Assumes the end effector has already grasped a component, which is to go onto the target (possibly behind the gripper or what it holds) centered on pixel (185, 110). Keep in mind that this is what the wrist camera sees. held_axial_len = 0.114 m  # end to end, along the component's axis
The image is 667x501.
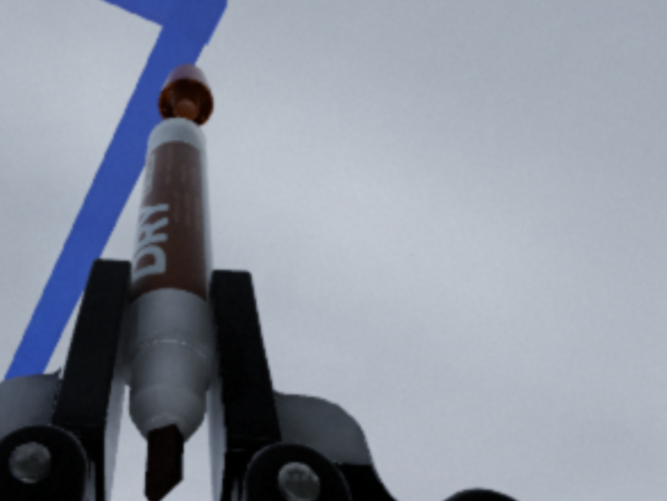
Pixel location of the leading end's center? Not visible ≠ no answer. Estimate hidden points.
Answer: (177, 143)
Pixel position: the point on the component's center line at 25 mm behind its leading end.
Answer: (175, 182)
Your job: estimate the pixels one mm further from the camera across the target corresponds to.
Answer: 2.8
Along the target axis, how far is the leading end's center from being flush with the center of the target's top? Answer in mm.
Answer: 19 mm
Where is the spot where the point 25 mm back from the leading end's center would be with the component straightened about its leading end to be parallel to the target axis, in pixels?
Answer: (174, 183)
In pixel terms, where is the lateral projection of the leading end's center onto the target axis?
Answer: (184, 134)
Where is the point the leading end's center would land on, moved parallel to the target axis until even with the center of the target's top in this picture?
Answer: (179, 119)
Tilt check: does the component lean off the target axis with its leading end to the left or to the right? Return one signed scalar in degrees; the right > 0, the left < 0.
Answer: -1
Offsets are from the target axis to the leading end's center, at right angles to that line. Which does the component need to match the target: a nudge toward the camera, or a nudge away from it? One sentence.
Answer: It needs a nudge toward the camera.
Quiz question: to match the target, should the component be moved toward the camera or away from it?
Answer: Toward it
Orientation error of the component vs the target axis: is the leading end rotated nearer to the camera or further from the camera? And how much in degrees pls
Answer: 1° further
